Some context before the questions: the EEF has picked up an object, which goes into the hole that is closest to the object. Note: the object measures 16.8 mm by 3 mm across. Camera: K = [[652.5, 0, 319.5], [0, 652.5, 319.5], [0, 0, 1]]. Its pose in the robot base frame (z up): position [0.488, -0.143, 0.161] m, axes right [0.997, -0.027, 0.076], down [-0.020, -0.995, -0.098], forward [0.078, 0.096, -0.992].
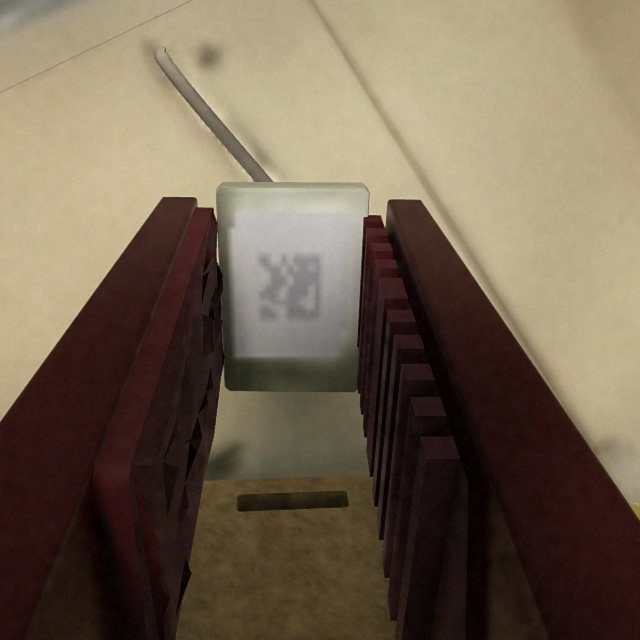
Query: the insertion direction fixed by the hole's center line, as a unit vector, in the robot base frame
[0.00, -0.82, -0.57]
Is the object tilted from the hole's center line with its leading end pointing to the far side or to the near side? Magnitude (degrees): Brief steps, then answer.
If it were straight, the object would be seen about 55° from end-on
It's seen about 59° from end-on
Its back end leans 59 - 55 = 4° to the far side, so its leading end points to the near side
Answer: 4° to the near side
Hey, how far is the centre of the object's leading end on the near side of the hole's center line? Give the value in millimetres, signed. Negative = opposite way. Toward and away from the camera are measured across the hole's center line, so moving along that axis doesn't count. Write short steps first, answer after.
Leading end at (292, 388), hole at (292, 500)
Gap along the axis ≈ 27.2 mm
Pushed straight in, it lands at (292, 541)
Its miss has a component of 41.0 px to the near side
Scale that way ≈ 4.97 px/mm
Offset = 41.0 / 4.97 = 8.2 mm
Answer: +8.2
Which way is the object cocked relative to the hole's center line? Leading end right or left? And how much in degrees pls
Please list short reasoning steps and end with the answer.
Leading end at (292, 388)
20 mm back along its center line: (293, 235)
If it were straight, that would be at (292, 239)
The difference has a component of 1.2 px right
At about 8.93 px/mm, that's 1.2 / 8.93 = 0.1 mm
Its back end leans asin(0.1 / 20) = 0° that way
Answer: 0°
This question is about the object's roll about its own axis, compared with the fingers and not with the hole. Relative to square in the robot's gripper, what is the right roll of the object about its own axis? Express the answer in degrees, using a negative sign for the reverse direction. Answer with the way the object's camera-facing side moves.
+1
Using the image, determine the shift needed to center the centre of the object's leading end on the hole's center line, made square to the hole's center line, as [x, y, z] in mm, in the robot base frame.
[0.4, 4.7, -6.8]
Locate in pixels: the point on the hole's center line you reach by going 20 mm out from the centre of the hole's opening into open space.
(292, 396)
